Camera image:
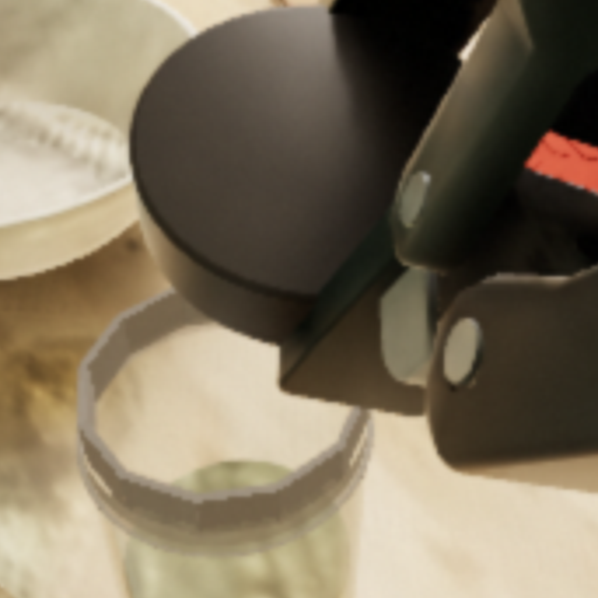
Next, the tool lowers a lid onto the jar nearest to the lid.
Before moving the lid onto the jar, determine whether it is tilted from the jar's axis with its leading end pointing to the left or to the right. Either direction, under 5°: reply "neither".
neither
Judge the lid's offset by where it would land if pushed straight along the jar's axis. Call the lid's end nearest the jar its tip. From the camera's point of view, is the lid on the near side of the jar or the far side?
The far side.
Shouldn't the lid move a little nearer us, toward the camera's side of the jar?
Yes
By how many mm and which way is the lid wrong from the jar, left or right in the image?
15 mm right
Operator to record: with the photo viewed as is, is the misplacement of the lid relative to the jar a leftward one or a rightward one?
Rightward
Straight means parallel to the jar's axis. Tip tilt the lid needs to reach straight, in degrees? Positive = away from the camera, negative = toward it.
-13°
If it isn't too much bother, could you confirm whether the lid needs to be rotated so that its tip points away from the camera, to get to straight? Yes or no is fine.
No
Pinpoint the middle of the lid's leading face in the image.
(322, 195)
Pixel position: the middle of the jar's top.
(224, 376)
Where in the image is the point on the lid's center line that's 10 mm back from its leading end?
(326, 149)
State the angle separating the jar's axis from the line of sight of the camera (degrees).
40
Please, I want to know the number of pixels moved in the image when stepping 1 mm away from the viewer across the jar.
5.1
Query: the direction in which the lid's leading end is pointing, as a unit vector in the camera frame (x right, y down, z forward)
[-0.12, 0.52, 0.84]
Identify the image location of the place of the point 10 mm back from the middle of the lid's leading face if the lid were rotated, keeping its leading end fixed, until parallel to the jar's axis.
(323, 137)
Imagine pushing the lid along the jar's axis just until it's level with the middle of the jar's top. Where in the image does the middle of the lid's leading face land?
(319, 327)
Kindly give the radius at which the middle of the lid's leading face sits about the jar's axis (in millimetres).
18
